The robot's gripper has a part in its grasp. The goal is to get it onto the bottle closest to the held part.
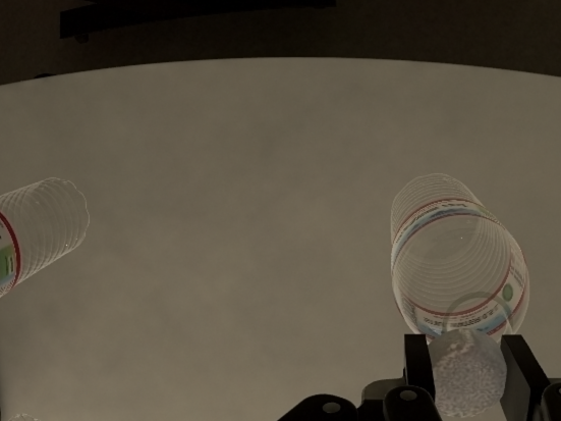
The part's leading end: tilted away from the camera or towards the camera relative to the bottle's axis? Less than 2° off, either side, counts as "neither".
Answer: neither
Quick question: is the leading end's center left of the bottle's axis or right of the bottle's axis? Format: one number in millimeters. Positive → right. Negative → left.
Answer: -10.1
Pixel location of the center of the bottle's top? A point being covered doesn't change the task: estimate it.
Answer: (482, 338)
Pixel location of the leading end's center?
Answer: (461, 365)
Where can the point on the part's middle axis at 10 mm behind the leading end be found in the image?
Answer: (465, 381)
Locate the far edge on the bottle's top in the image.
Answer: (490, 363)
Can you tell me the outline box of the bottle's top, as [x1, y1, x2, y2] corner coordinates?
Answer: [452, 310, 512, 365]
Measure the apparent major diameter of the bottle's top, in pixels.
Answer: 61
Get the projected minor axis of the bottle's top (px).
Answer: 53
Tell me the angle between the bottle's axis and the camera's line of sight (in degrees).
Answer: 29
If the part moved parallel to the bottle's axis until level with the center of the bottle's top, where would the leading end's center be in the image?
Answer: (454, 342)
